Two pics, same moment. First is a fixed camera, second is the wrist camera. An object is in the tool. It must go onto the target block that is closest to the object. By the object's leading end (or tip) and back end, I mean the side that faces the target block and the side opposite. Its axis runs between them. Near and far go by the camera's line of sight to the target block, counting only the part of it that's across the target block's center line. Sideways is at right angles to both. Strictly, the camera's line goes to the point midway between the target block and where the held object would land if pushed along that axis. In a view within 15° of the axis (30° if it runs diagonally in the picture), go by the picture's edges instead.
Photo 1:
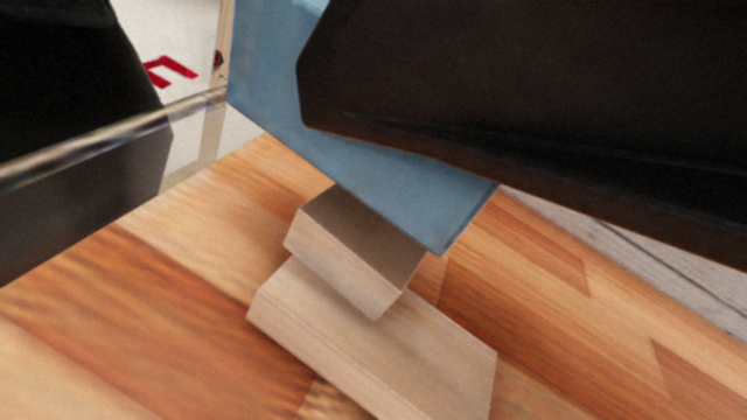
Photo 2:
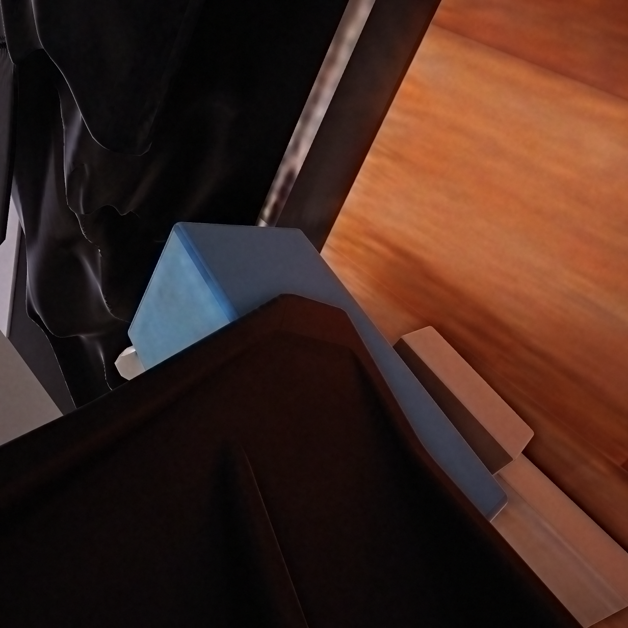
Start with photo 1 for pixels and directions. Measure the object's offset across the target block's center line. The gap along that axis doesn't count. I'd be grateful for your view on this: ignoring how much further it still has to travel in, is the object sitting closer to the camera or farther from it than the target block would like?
farther
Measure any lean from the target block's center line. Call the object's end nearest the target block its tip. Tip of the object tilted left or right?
Right
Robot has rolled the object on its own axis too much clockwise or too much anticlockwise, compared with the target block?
clockwise
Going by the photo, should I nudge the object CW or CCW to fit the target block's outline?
Nudge it 2° CCW.
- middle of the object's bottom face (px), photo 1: x=357, y=155
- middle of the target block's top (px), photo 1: x=379, y=218
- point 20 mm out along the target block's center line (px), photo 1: x=419, y=158
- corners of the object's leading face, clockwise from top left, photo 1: x=223, y=102, x=302, y=84, x=477, y=203, x=439, y=262
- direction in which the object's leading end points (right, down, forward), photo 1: [-0.35, 0.69, 0.63]
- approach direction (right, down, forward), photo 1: [-0.42, 0.66, 0.63]
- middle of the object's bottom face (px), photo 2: x=347, y=386
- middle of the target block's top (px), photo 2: x=406, y=437
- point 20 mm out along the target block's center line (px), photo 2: x=349, y=479
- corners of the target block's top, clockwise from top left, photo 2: x=400, y=333, x=518, y=461, x=412, y=536, x=322, y=420
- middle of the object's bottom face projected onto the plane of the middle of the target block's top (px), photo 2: x=371, y=375
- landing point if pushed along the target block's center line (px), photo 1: x=344, y=181
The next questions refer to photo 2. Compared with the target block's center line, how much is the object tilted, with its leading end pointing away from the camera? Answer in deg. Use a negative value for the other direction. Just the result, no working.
-2
